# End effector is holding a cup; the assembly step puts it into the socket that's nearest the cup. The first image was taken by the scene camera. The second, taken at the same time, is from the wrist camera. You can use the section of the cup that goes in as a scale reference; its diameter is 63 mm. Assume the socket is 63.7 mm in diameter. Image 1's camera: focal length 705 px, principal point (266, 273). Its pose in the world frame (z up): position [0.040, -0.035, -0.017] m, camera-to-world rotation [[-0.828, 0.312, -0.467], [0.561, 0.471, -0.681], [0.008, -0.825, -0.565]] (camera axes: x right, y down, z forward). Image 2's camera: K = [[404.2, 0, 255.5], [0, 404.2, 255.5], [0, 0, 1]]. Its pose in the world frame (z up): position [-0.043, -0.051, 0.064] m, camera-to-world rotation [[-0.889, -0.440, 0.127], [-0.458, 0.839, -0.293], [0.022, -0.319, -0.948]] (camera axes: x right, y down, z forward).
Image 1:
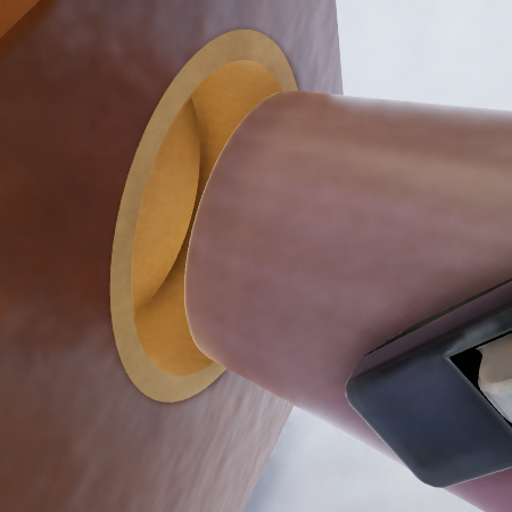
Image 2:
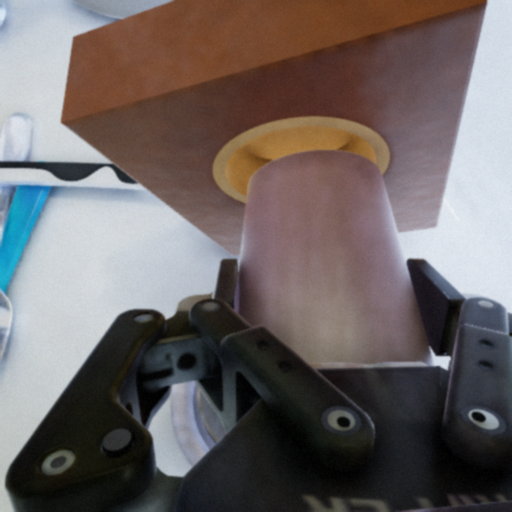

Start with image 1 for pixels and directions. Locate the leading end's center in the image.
(252, 226)
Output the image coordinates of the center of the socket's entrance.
(226, 224)
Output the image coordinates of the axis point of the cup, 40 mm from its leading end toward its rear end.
(440, 286)
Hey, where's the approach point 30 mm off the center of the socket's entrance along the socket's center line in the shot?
(367, 262)
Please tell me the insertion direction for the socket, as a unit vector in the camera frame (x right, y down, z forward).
[-0.89, -0.26, 0.37]
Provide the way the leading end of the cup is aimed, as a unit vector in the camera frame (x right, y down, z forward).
[-0.89, -0.30, 0.34]
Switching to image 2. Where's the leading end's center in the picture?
(312, 181)
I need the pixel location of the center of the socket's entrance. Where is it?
(299, 172)
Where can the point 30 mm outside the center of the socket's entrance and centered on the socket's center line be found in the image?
(304, 237)
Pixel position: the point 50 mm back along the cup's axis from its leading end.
(321, 295)
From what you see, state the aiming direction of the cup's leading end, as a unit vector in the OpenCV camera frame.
[-0.03, -0.96, 0.27]
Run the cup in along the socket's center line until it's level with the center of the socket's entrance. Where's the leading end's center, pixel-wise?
(312, 175)
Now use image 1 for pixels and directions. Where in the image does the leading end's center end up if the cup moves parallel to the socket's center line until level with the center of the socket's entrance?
(240, 223)
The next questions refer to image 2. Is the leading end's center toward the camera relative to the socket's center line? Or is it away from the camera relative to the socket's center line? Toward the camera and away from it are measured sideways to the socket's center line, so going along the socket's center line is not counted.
Away
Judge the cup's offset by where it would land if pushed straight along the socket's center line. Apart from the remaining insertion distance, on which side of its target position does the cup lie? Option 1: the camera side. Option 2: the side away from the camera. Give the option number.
2
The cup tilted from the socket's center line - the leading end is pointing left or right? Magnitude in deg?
Right, 1°
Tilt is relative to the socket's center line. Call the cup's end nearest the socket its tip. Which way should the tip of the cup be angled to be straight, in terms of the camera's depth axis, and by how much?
Away from the camera, 3°
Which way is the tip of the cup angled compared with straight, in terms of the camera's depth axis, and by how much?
Toward the camera, 3°
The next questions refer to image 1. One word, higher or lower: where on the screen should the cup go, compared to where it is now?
lower
